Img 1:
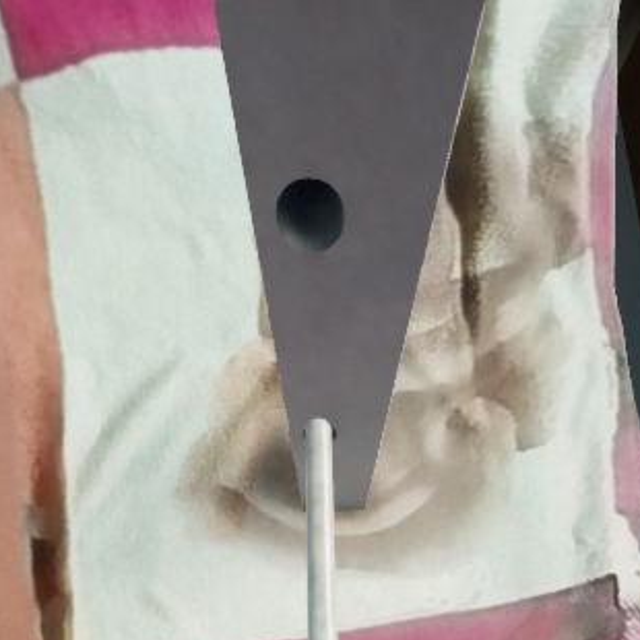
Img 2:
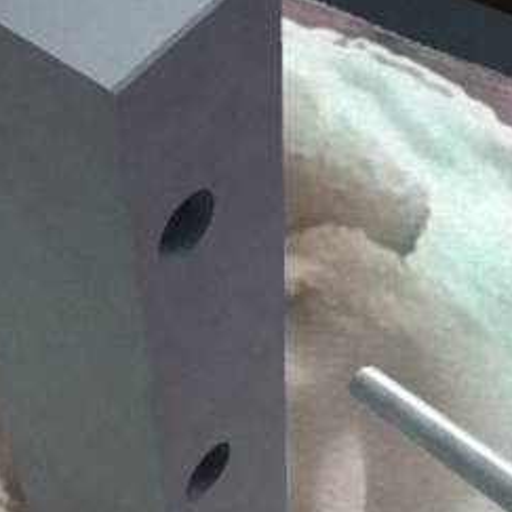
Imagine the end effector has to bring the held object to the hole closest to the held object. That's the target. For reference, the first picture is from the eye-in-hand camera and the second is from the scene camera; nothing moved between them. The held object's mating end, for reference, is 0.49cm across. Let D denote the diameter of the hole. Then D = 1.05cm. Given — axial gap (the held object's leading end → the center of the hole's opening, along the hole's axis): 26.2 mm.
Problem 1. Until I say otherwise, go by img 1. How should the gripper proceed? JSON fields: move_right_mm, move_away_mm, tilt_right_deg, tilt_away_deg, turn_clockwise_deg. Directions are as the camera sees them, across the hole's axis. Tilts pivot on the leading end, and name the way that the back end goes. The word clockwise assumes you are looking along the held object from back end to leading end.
{"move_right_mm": -0.1, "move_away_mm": -9.2, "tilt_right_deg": 1, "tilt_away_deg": -5, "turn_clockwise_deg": 0}
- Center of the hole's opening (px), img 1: [310, 218]
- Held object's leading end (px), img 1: [317, 423]
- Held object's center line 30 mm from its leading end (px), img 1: [321, 594]
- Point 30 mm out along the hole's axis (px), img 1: [316, 413]
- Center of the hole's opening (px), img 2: [186, 227]
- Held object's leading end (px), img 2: [356, 378]
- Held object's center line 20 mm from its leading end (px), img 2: [490, 473]
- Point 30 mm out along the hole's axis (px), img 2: [385, 352]
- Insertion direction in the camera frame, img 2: [-0.80, -0.49, 0.34]
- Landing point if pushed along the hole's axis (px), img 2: [190, 271]
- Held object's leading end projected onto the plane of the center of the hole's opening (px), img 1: [313, 274]
